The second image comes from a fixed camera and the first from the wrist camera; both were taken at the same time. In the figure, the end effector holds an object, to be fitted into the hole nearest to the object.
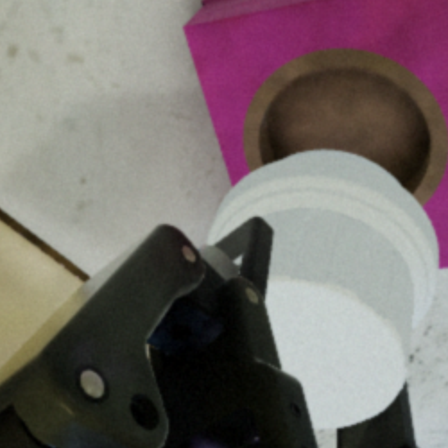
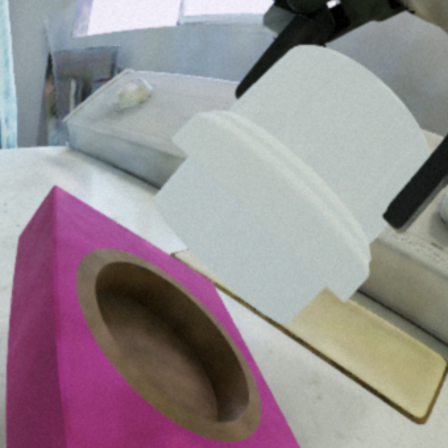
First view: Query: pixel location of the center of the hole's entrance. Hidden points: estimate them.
(342, 148)
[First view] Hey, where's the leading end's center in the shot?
(328, 224)
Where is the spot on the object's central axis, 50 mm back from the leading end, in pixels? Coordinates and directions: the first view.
(306, 324)
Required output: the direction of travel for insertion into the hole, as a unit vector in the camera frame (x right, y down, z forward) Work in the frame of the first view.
[0.23, -0.57, 0.79]
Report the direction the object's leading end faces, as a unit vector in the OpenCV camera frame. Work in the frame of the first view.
[0.22, -0.60, 0.77]
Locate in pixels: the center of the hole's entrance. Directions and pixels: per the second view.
(179, 334)
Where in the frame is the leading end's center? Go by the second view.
(223, 257)
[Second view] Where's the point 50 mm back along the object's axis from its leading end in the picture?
(330, 143)
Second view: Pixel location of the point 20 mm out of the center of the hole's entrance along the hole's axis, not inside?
(227, 290)
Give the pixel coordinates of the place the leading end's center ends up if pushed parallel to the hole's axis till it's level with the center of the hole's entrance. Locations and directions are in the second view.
(175, 304)
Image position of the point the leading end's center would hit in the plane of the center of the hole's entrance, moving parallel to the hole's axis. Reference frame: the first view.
(338, 190)
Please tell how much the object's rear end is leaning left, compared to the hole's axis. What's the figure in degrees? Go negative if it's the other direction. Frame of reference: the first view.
-1
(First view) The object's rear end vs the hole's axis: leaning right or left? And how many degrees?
Right, 1°
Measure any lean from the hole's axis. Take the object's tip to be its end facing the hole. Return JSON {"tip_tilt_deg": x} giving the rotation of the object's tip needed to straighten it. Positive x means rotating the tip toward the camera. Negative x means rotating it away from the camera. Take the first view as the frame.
{"tip_tilt_deg": -2}
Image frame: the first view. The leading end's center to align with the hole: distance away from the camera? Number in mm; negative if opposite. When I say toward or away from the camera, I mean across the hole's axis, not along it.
-16.8
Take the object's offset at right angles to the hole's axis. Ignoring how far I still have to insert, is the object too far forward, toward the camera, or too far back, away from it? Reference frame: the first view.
It's too far back.
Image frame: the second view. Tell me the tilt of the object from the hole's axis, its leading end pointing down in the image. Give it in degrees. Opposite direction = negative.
2
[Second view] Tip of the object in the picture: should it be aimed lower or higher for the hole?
higher
